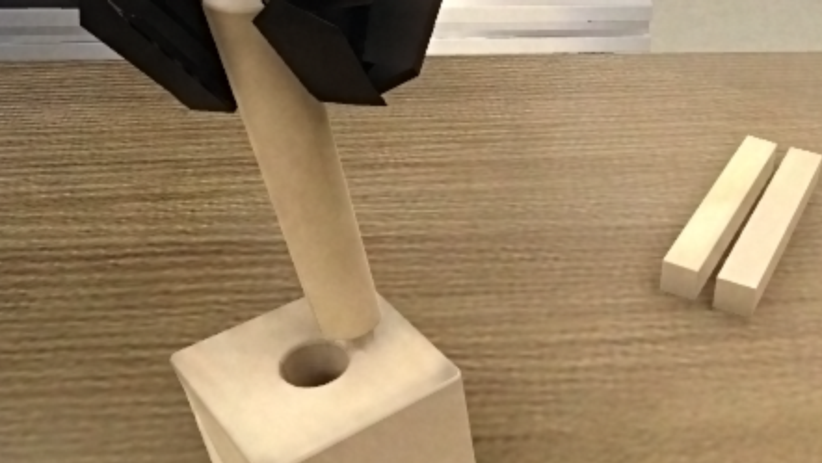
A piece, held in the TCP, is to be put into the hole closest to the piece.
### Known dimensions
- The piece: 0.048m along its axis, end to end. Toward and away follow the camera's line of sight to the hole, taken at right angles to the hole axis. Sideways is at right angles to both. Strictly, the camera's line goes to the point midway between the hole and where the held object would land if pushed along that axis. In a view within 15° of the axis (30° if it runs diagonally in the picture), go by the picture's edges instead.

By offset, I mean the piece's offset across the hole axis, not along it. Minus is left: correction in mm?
-6 mm
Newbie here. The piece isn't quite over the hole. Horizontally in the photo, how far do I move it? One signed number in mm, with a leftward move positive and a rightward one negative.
+6 mm
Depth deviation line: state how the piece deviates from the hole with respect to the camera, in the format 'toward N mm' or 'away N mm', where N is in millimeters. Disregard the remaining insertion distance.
away 4 mm
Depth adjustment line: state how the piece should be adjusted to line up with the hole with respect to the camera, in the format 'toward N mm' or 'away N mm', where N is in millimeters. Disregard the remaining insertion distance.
toward 4 mm
